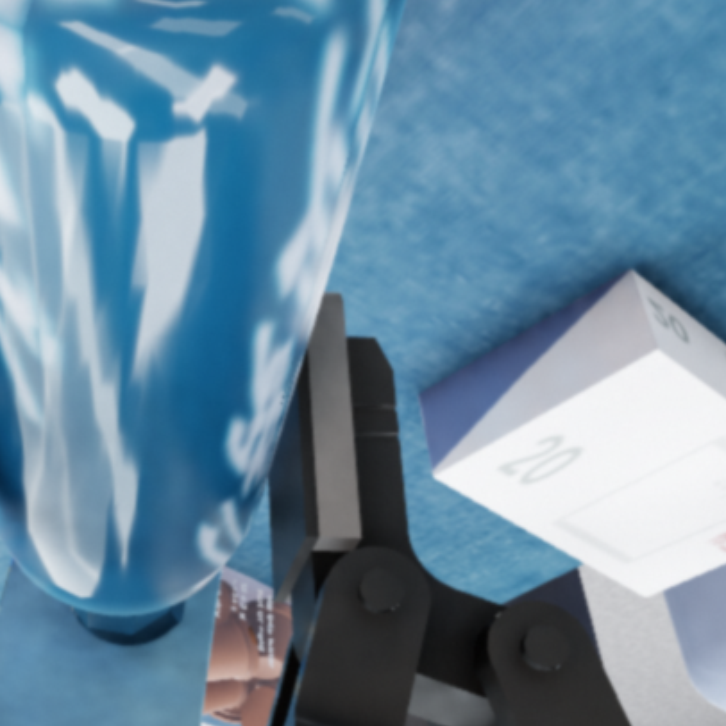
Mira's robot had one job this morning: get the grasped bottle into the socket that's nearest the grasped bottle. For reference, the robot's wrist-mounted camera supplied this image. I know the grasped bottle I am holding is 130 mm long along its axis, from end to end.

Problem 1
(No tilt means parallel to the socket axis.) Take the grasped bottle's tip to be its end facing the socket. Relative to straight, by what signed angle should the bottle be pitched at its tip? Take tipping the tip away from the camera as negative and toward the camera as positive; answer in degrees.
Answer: +7°

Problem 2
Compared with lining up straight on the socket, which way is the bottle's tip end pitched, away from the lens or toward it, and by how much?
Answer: Away from the lens, 7°

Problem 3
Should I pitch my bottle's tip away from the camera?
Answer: No.

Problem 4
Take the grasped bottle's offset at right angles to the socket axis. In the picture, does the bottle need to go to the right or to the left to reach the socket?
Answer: It needs to go to the right.
